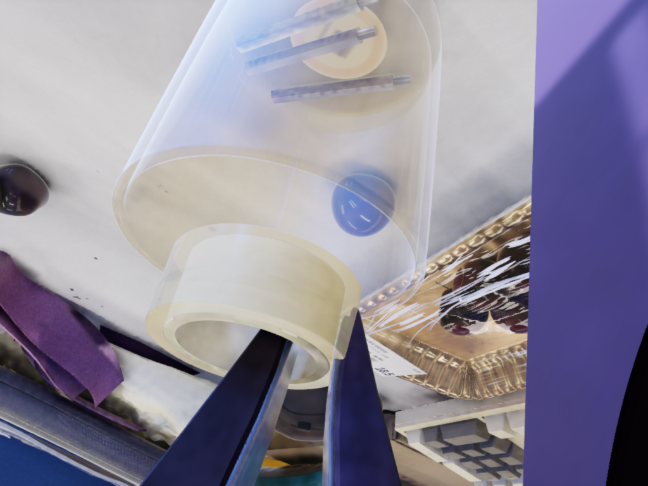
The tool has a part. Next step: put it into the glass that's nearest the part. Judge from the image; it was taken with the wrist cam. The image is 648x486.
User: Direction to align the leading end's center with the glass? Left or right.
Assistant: Left

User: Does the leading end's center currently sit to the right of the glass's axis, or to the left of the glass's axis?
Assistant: Right

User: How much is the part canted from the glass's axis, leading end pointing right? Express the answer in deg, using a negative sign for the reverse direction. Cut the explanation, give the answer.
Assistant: 0

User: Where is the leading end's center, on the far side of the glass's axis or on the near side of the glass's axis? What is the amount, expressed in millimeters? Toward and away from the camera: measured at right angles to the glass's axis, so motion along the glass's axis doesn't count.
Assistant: Near side, 16.8 mm

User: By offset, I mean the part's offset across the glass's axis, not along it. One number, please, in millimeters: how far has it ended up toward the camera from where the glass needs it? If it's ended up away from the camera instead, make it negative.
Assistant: +16.8 mm
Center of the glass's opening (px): [267, 253]
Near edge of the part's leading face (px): [281, 229]
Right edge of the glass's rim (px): [406, 291]
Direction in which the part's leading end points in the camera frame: [0.19, -0.83, 0.52]
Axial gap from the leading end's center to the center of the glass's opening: 15.4 mm
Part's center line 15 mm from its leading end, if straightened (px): [249, 342]
